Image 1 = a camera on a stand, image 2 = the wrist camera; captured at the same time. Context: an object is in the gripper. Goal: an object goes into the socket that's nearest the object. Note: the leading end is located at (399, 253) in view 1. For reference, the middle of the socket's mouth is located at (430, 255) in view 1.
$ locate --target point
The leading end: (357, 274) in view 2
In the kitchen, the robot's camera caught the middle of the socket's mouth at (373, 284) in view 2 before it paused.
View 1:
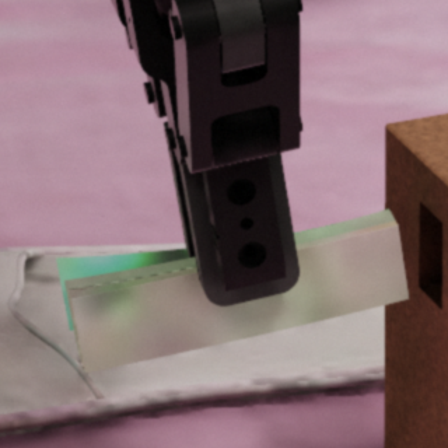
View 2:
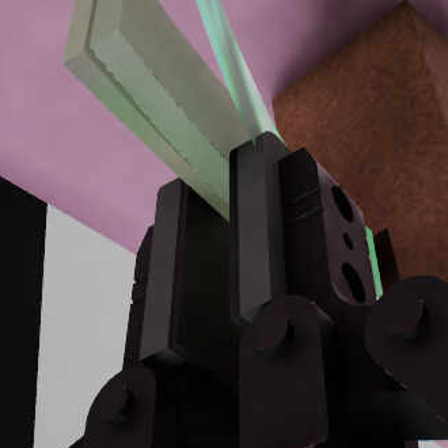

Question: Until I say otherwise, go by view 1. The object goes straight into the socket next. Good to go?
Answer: No. Swing the object's tail end 2° toward the top of the picture and 13° toward the viewer, pivoting on its leading end. Move the object 2 mm toward the bottom of the picture. Then push it straight in.
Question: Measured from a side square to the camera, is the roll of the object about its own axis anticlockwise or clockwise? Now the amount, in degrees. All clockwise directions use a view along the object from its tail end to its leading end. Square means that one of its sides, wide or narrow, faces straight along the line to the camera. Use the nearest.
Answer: Clockwise, 27°
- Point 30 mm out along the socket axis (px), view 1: (309, 277)
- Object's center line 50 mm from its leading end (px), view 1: (186, 300)
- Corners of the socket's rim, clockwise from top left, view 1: (419, 200), (442, 223), (441, 310), (418, 286)
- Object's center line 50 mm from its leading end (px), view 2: (208, 119)
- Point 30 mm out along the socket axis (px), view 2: (274, 233)
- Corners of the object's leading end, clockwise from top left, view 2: (332, 249), (371, 230), (384, 302), (342, 321)
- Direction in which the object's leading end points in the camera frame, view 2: [0.48, 0.59, 0.65]
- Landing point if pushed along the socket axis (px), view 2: (379, 286)
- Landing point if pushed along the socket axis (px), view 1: (428, 248)
